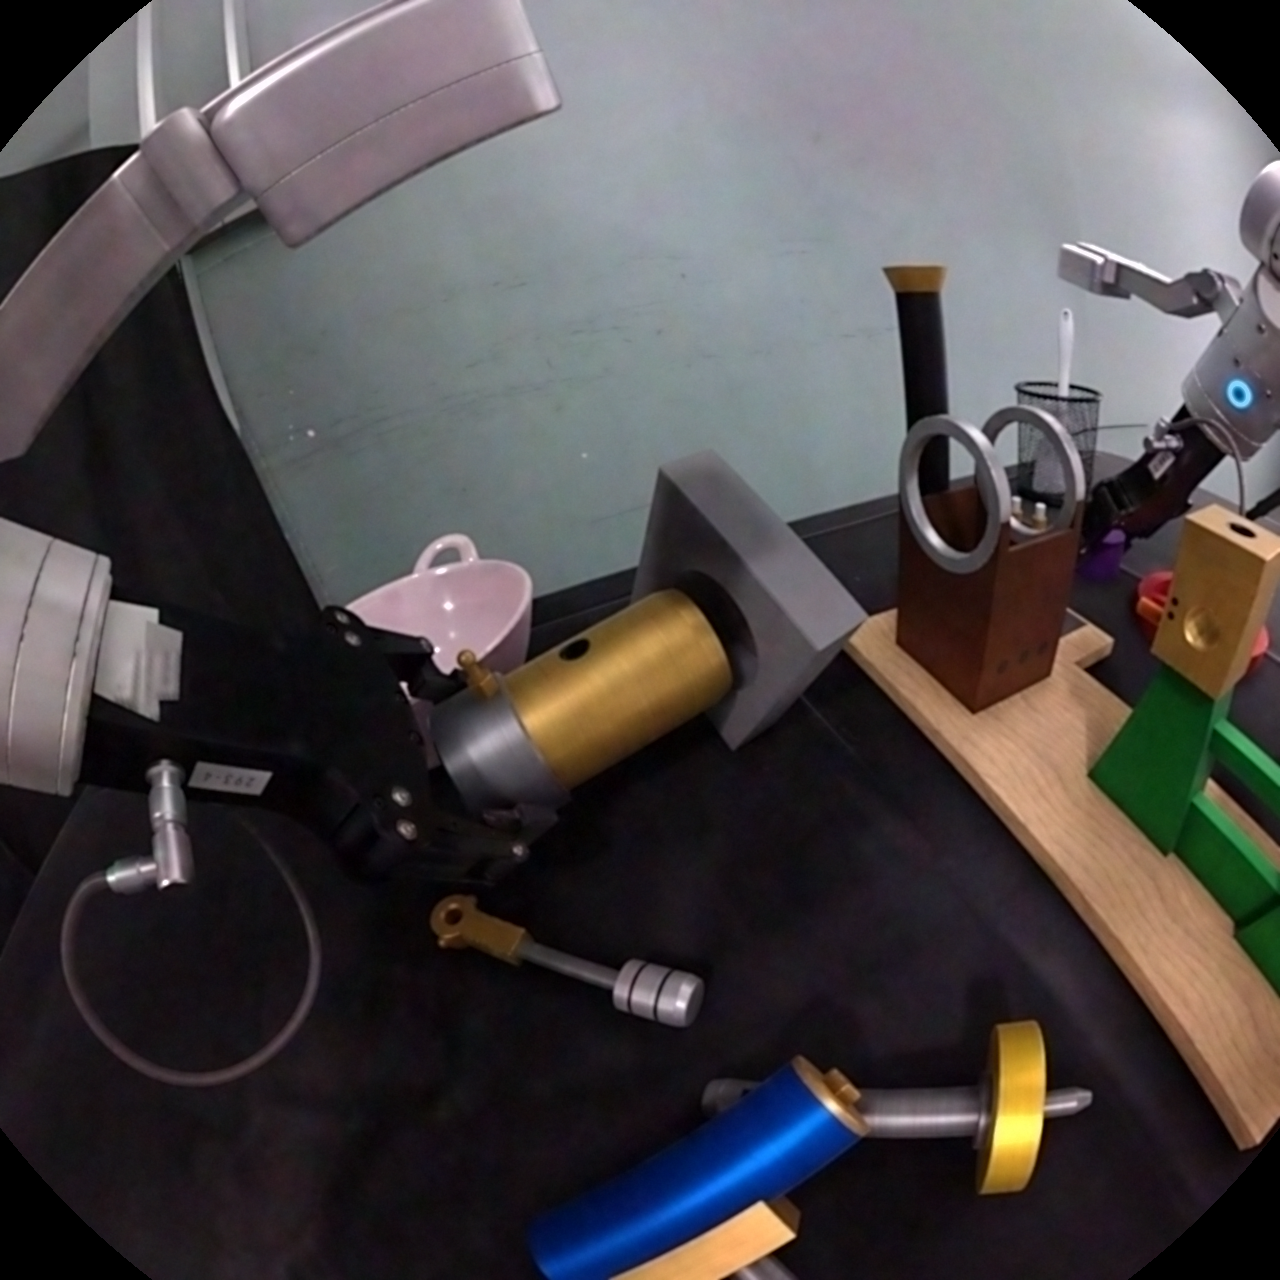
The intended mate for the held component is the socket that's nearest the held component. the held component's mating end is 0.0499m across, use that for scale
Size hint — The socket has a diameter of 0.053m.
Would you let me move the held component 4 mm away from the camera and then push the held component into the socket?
Not yet. That move goes the wrong way. Swing the held component's tail end 11° towards the camera, pivoting on its leading end. Shift the held component 4 mm towards the camera. Then guide it straight in.
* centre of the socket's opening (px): (712,631)
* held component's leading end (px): (699,639)
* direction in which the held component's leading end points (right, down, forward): [0.86, -0.48, 0.18]
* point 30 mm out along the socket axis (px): (651,665)
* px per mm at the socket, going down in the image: 2.5
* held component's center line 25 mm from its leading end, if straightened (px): (647,668)
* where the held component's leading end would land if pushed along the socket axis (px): (708,634)
